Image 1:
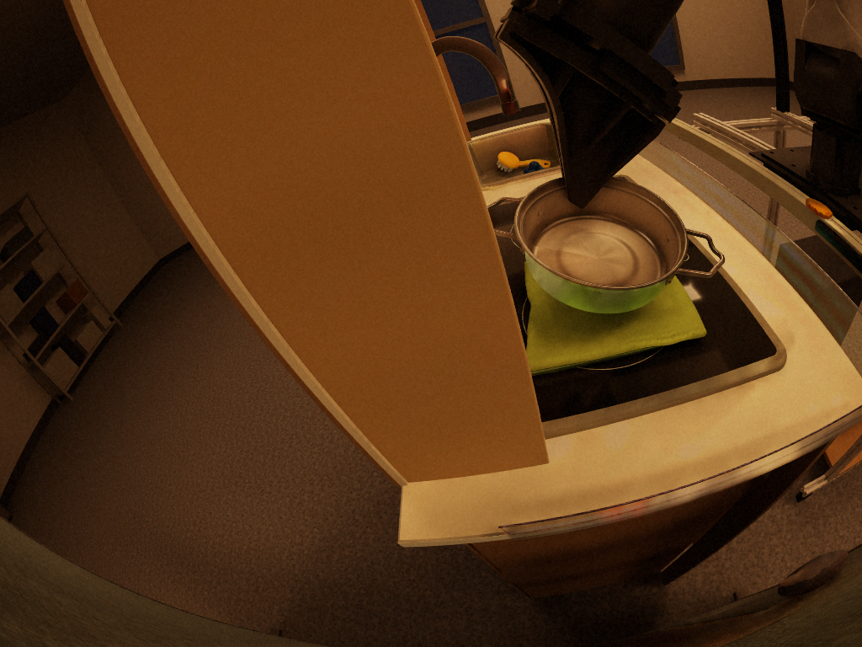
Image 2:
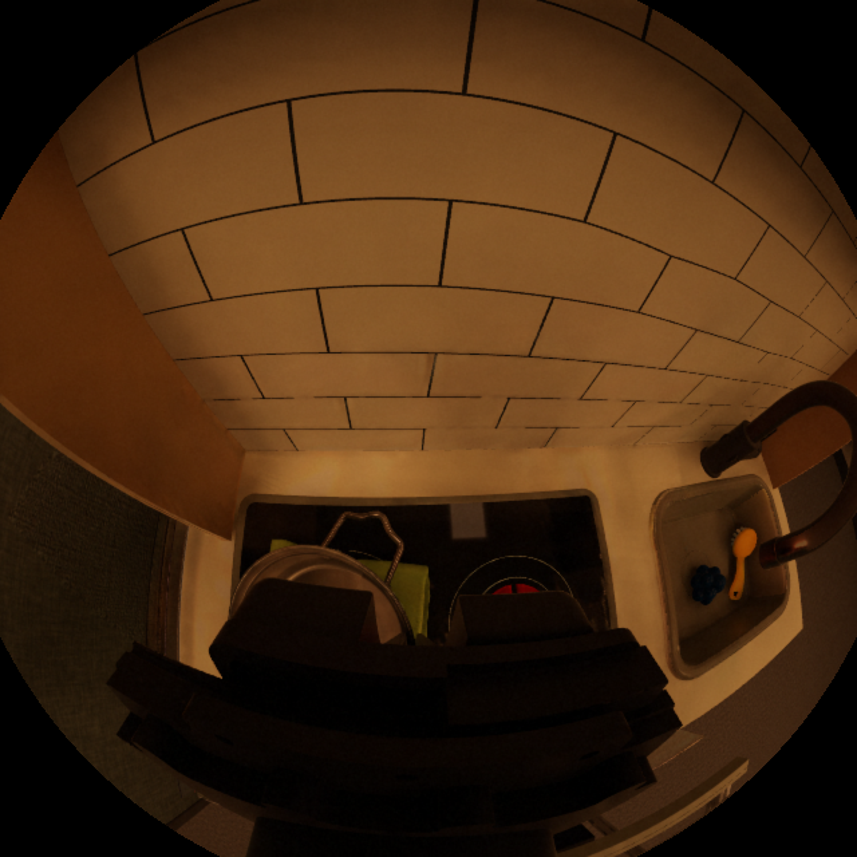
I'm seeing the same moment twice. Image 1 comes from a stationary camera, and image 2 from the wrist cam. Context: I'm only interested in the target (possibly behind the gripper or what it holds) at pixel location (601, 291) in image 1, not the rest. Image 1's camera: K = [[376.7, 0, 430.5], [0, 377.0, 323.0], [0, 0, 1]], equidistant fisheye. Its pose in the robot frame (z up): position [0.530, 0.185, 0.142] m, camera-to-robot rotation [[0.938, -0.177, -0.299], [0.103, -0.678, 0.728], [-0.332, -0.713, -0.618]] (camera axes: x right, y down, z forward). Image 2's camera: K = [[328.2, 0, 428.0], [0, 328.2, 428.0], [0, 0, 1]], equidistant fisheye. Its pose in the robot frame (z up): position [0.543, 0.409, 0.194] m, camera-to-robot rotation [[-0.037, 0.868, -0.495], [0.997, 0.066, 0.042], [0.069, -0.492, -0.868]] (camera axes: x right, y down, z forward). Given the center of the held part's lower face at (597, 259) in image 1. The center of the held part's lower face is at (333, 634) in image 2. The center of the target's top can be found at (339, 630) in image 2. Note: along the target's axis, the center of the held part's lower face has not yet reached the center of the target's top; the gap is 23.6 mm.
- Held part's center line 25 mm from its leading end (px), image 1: (601, 227)
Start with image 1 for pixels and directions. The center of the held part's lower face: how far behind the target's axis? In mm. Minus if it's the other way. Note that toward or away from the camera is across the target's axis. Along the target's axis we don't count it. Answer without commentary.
1.4
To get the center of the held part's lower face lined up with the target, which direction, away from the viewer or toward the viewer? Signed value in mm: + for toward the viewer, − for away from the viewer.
1.4
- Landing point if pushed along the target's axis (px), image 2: (341, 630)
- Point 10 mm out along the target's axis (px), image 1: (600, 279)
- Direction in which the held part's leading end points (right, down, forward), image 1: [0.21, 0.60, 0.77]
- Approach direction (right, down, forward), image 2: [-0.07, 0.49, 0.87]
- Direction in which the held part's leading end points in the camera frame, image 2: [0.12, 0.37, 0.92]
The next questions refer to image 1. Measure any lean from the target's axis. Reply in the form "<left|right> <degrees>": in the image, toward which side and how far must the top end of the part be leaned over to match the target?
left 10
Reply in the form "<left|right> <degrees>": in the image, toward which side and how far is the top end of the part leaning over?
right 10
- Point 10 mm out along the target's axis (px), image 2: (335, 632)
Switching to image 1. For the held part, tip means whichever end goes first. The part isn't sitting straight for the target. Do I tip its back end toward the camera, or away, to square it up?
Away
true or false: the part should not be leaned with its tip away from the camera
true
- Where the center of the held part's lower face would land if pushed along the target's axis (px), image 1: (599, 290)
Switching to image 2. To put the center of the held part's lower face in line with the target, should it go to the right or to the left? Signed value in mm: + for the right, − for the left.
-1.5
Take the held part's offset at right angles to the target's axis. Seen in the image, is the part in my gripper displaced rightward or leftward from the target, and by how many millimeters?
Rightward, 1.5 mm
